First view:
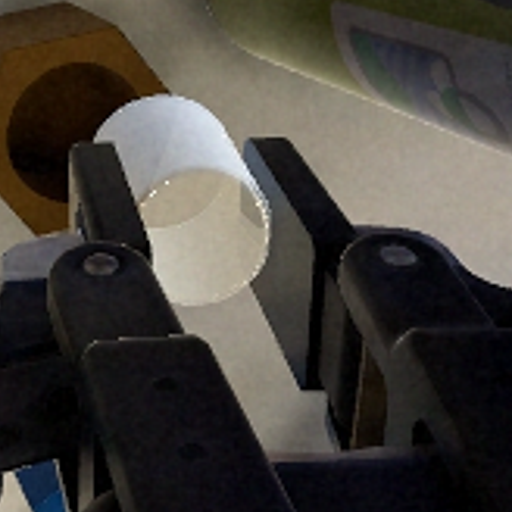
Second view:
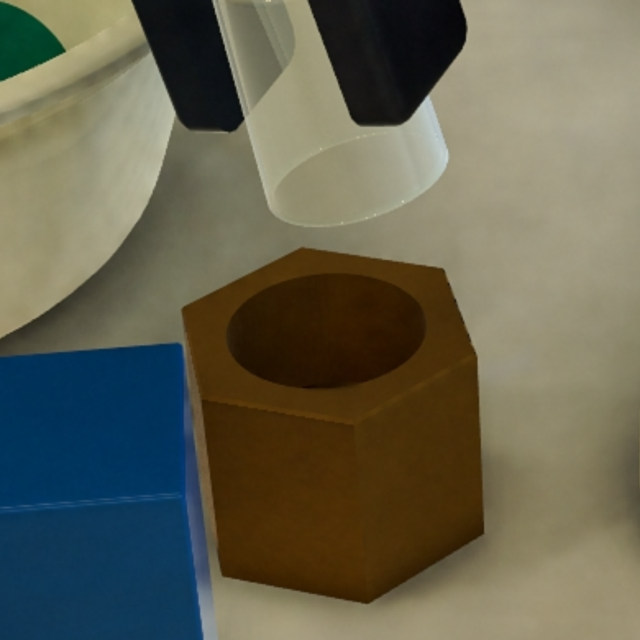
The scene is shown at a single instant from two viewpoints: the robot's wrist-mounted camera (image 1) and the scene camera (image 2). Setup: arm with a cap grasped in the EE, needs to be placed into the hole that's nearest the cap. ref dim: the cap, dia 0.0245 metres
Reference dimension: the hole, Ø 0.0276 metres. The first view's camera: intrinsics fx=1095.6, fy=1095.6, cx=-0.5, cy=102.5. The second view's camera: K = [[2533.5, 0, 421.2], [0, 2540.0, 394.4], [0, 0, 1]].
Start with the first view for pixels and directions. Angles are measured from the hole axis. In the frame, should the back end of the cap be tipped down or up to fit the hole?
up
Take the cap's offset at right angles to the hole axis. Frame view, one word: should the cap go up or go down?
down
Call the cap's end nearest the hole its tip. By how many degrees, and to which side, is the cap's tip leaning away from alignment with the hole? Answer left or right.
13 degrees, right
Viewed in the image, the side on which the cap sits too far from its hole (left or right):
Right
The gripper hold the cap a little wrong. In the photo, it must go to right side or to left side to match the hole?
Left side
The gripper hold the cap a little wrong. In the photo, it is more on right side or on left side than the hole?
Right side
